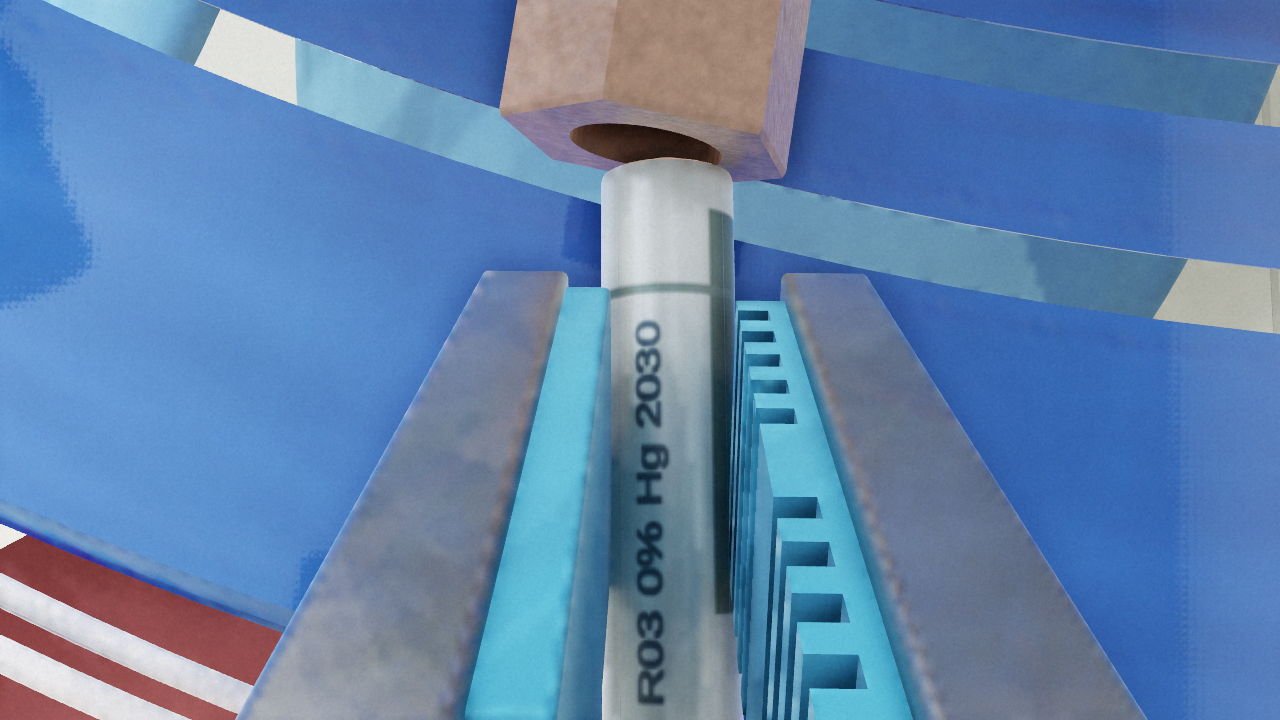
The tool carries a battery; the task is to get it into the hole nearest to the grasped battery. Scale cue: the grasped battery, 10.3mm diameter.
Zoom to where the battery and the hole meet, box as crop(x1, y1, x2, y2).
crop(330, 0, 1020, 690)
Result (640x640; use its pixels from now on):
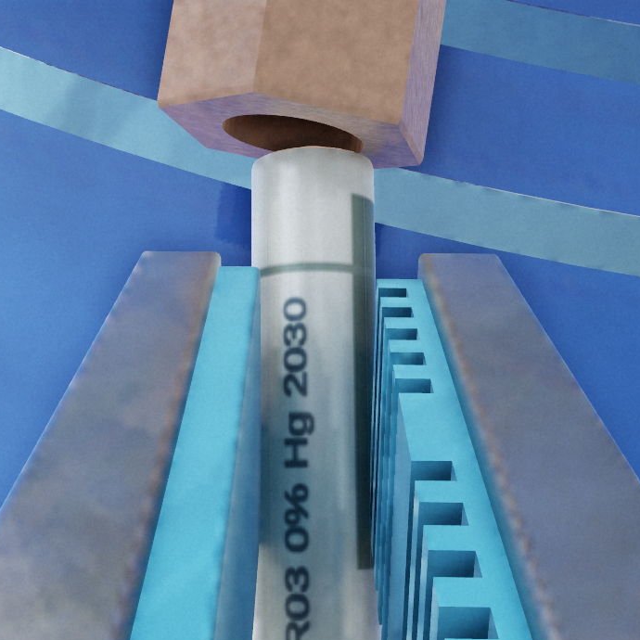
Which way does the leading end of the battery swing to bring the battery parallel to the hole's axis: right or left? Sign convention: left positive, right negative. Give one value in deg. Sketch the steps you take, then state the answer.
Leading end at (312, 151)
30 mm back along its center line: (316, 511)
If it were straight, that would be at (257, 505)
The difference has a component of 57.9 px right
At about 12.29 px/mm, that's 57.9 / 12.29 = 4.7 mm
Its back end leans asin(4.7 / 30) = 9° that way, so its leading end points left
=> -9
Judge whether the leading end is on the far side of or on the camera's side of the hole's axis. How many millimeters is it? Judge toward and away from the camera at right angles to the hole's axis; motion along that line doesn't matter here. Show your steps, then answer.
Leading end at (312, 151), hole at (293, 137)
Gap along the axis ≈ 0.5 mm
Pushed straight in, it lands at (313, 146)
Its miss has a component of 5.4 px away from the camera
Scale that way ≈ 3.08 px/mm
Offset = 5.4 / 3.08 = 1.8 mm
=> 1.8 mm to the far side
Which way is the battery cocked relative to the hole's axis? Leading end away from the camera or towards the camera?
away
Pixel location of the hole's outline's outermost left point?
(222, 126)
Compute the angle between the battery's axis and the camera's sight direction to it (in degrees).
72
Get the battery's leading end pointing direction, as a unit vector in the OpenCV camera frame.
[-0.01, -0.99, 0.15]
